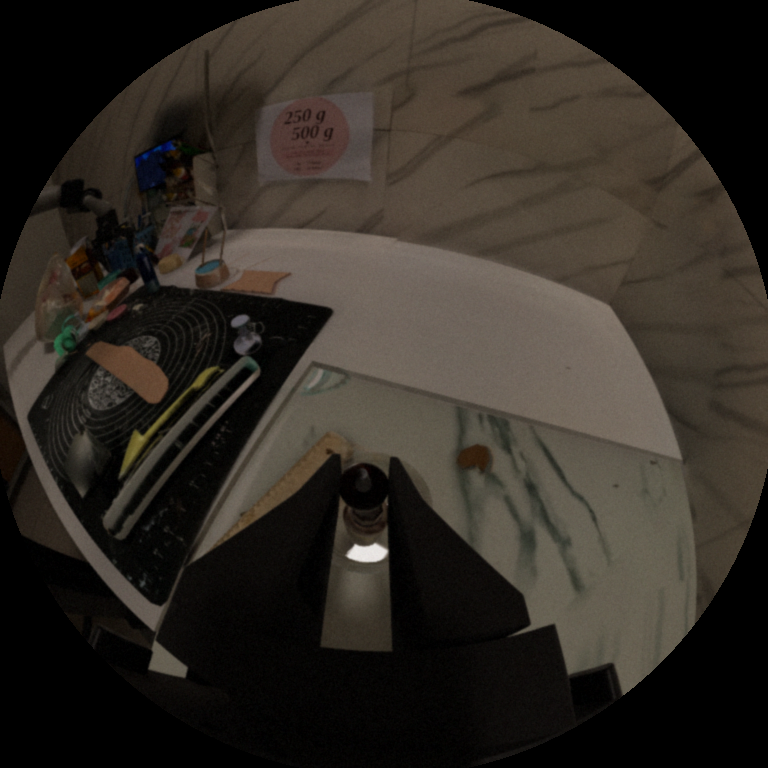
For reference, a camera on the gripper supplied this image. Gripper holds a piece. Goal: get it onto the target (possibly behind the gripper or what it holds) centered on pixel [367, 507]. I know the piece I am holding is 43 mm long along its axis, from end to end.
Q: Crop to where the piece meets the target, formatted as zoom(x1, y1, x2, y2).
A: zoom(290, 380, 440, 530)
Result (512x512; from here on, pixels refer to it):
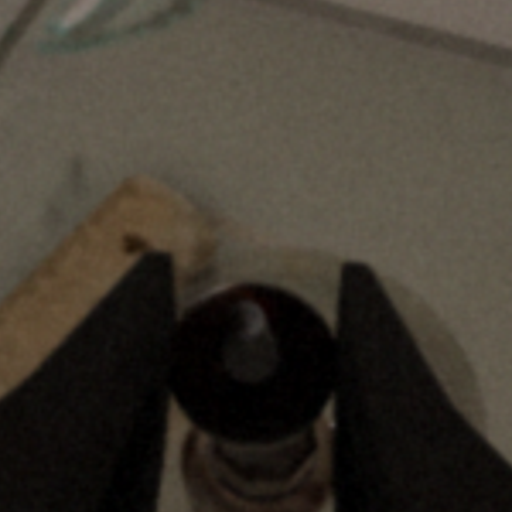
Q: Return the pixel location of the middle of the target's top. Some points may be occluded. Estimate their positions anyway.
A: [264, 433]
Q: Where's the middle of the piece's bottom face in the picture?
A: [253, 376]
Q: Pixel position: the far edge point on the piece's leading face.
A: [258, 303]
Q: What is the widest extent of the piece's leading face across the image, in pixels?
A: 154
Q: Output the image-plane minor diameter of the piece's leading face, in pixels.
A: 147
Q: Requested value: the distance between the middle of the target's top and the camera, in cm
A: 13.8 cm
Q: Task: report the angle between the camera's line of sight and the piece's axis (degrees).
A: 7
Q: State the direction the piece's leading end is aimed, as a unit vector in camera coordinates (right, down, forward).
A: [-0.05, 0.50, 0.87]
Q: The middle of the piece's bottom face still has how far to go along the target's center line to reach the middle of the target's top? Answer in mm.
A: Can't tell exactly from nearly end-on: roughly 10 to 25 mm. A side view would settle it.
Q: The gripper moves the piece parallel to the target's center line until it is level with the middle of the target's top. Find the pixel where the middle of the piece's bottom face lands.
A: [252, 407]
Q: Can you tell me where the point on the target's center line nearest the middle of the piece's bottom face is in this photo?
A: [266, 405]
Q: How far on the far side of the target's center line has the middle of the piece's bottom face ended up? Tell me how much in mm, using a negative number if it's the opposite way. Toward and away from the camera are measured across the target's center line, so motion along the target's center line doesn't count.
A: +4.0
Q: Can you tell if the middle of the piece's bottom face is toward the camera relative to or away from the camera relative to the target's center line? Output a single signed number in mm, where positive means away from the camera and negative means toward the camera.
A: +4.0
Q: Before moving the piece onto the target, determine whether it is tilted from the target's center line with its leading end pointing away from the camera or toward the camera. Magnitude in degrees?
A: 11° away
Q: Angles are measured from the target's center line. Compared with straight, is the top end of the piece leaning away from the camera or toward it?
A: Toward
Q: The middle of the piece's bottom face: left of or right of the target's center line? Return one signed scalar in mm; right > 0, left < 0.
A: -1.9
